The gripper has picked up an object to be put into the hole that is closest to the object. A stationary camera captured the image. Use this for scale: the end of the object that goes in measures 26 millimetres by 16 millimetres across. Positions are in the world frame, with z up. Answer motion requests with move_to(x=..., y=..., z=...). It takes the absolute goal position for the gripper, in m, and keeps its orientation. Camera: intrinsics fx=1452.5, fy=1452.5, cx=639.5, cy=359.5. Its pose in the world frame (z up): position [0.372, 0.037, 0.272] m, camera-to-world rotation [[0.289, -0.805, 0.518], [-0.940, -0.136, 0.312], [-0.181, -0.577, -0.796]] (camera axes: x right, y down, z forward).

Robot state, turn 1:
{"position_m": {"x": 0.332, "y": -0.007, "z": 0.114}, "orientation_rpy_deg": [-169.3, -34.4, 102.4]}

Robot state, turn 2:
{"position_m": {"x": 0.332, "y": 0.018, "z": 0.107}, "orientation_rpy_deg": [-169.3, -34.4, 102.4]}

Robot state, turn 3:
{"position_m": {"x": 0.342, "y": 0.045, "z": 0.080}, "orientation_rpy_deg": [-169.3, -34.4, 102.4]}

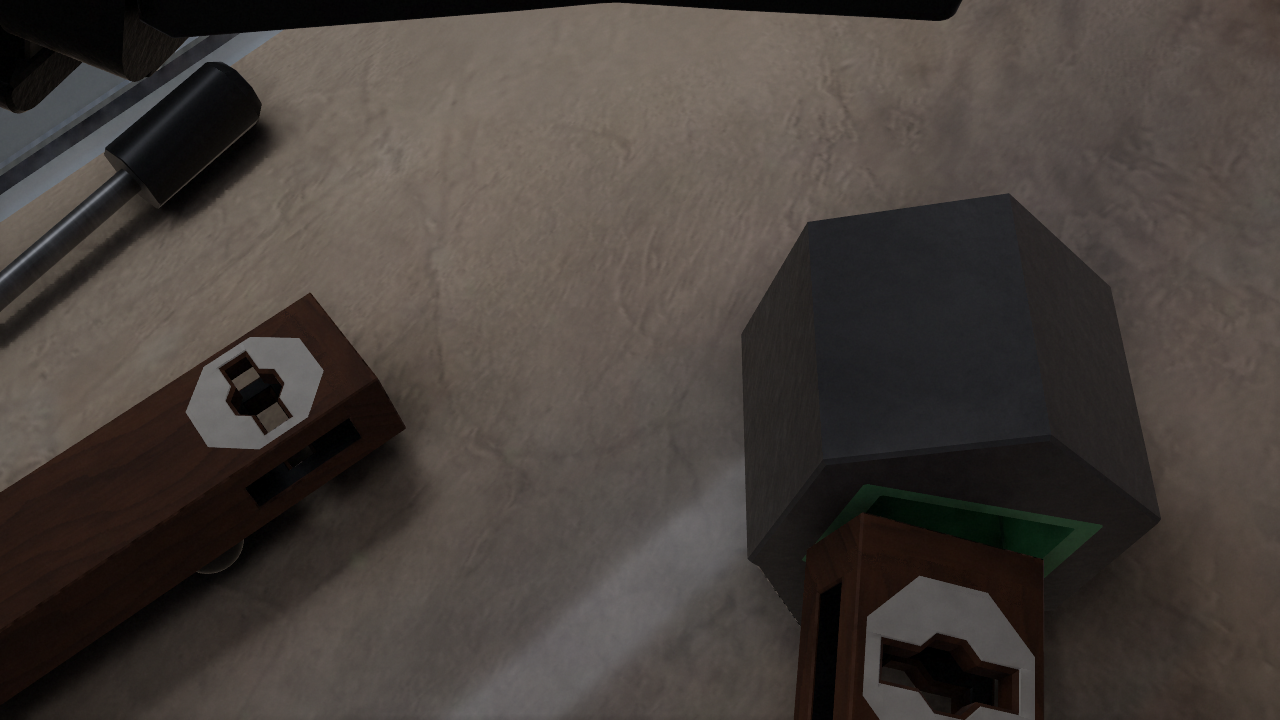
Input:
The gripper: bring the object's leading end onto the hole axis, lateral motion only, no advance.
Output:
move_to(x=0.343, y=0.042, z=0.075)
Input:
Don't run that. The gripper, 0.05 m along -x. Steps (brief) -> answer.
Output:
Now at {"x": 0.342, "y": 0.045, "z": 0.080}
Move by {"x": -0.050, "y": 0.000, "z": 0.000}
x: 0.342 - 0.050 = 0.292
y: 0.045 + 0.000 = 0.045
z: 0.080 + 0.000 = 0.080
Answer: move_to(x=0.292, y=0.045, z=0.080)
